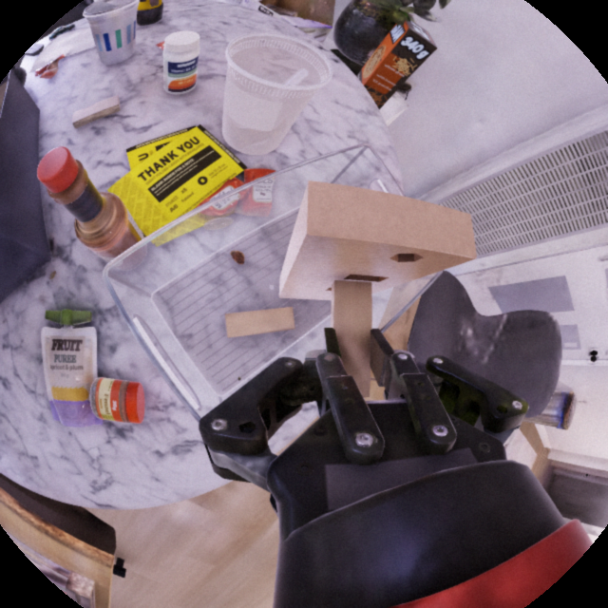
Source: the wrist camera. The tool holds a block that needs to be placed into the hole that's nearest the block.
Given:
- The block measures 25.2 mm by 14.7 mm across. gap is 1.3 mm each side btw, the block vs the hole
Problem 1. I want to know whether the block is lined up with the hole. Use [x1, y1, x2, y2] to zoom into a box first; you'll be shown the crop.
[280, 240, 430, 390]
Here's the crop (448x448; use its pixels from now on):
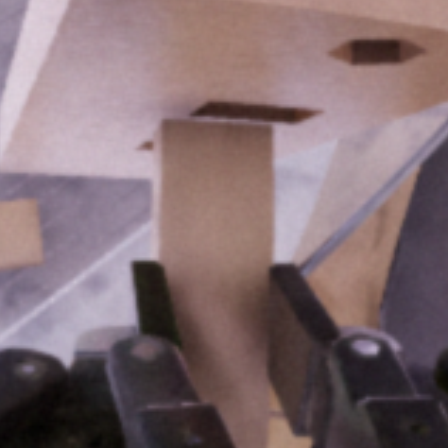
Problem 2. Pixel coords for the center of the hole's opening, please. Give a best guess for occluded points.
(256, 113)
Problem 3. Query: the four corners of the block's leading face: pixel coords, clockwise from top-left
(161, 118), (273, 124), (257, 137), (152, 132)
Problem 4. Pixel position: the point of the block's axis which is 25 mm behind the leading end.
(211, 238)
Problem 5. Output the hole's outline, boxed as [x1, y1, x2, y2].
[187, 100, 327, 124]
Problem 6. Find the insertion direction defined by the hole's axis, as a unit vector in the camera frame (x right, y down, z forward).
[0.03, -0.99, 0.10]
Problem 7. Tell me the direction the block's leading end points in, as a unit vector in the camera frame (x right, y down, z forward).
[0.03, -0.99, 0.14]
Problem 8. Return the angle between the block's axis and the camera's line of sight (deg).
77.2
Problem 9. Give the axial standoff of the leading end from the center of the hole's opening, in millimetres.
4
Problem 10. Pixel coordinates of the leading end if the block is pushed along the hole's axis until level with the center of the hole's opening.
(211, 112)
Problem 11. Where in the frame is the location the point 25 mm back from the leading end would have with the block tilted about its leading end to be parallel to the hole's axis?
(210, 238)
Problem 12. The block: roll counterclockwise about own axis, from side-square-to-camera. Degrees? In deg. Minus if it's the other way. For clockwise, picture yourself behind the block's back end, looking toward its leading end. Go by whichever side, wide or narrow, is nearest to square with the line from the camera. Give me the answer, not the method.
-11.6
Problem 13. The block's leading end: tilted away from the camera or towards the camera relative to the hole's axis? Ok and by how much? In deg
2.4 deg away
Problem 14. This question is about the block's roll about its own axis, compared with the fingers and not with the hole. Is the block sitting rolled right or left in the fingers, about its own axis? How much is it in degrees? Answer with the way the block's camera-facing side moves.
1.0 deg right
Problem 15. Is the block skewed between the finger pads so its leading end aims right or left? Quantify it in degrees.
0.8 deg right
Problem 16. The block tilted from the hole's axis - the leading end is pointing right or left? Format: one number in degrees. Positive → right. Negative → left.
-0.3
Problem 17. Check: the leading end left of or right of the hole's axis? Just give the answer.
Left
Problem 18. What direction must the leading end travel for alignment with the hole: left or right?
Right
